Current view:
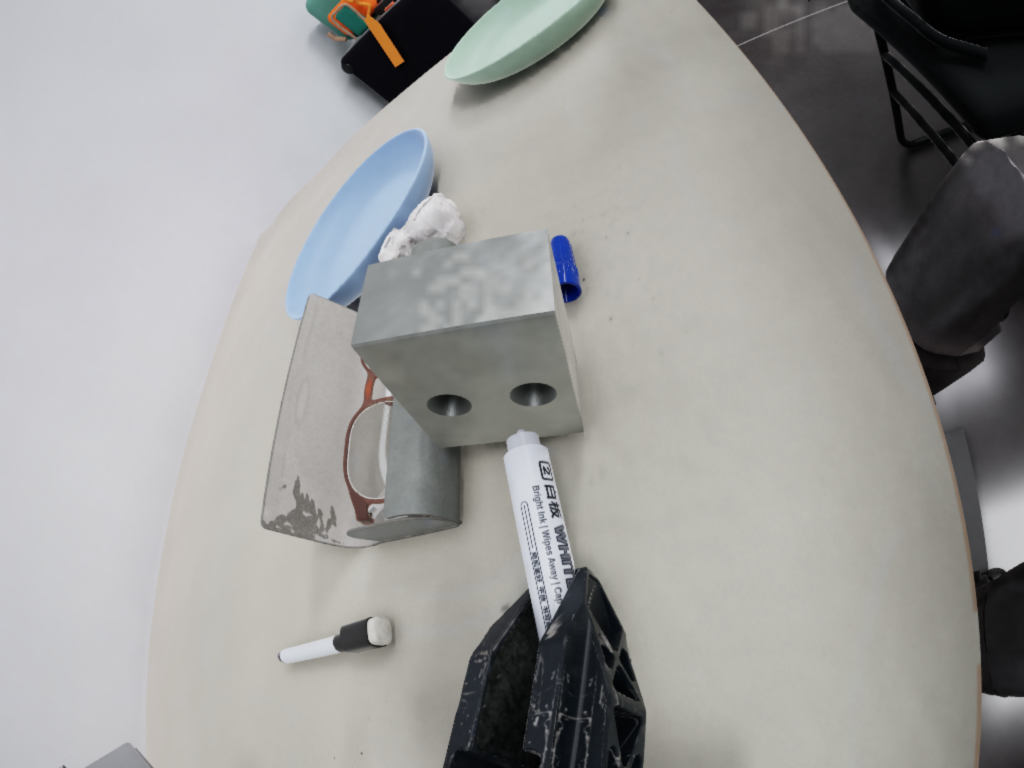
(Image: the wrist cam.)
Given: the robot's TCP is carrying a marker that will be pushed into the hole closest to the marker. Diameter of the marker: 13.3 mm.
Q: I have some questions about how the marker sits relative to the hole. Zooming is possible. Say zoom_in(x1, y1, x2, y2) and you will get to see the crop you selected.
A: zoom_in(340, 290, 630, 580)
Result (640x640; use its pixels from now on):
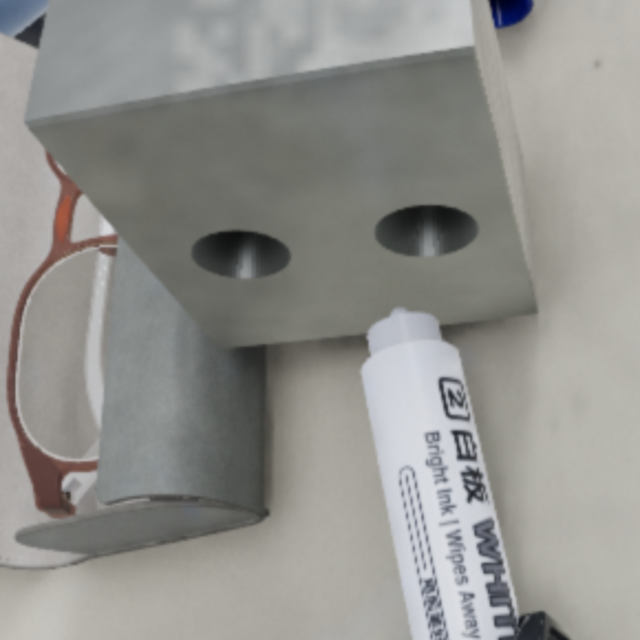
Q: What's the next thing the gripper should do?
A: Swing the marker's back end 9 degrees left, pivoting on its leading end. Shift the marker 4 mm right and 1 mm closer to the camera. Then push it straight in.
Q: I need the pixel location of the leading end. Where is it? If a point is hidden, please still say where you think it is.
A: [398, 308]
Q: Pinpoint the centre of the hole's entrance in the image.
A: [426, 231]
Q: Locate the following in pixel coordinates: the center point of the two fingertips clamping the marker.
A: [492, 638]
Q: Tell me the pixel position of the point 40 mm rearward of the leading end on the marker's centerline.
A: [457, 590]
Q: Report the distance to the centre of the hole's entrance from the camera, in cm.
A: 15.4 cm
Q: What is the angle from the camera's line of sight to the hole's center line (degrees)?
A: 60 degrees
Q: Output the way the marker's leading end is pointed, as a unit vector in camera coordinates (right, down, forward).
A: [-0.18, -0.84, 0.52]
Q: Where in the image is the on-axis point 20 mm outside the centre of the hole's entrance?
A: [432, 361]
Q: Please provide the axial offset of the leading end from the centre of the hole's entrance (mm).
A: 12 mm
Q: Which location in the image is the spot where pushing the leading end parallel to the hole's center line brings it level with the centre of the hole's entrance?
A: [396, 235]
